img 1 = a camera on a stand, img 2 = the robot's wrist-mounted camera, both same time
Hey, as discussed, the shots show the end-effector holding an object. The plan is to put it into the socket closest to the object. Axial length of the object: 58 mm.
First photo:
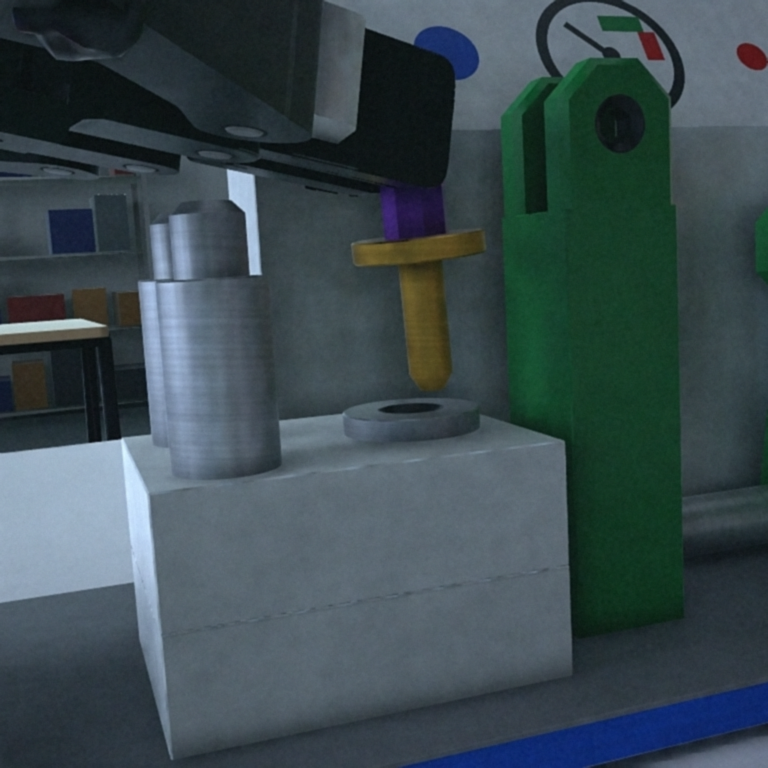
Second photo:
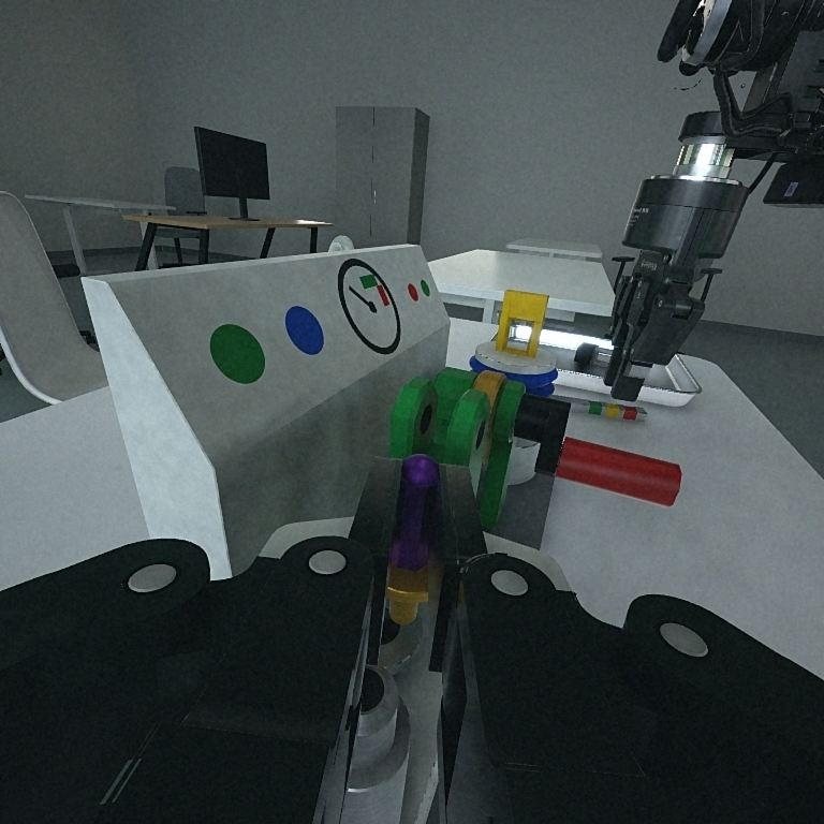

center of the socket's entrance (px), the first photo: [410, 408]
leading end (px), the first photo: [432, 388]
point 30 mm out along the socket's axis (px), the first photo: [402, 249]
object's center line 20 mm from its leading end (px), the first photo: [421, 280]
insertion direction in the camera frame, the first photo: [0.06, 0.99, 0.13]
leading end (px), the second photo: [402, 617]
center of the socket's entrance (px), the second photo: [379, 625]
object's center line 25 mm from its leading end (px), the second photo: [409, 560]
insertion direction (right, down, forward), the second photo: [-0.08, 0.89, 0.44]
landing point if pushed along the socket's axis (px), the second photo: [401, 627]
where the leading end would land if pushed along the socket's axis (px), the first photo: [433, 411]
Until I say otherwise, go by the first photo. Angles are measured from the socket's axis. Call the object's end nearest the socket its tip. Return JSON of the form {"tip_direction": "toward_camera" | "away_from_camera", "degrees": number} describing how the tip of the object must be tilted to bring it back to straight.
{"tip_direction": "toward_camera", "degrees": 3}
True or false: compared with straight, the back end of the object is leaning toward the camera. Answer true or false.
true
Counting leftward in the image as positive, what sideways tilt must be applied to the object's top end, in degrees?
-3°
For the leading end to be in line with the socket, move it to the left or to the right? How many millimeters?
4.3 mm left
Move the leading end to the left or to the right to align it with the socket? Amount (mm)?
4.3 mm left
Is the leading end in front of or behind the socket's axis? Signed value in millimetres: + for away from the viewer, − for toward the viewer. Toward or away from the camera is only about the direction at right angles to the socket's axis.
-5.0
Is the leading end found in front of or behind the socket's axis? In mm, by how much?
5.0 mm in front
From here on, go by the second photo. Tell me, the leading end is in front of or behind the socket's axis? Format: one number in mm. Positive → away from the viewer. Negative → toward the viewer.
-0.2
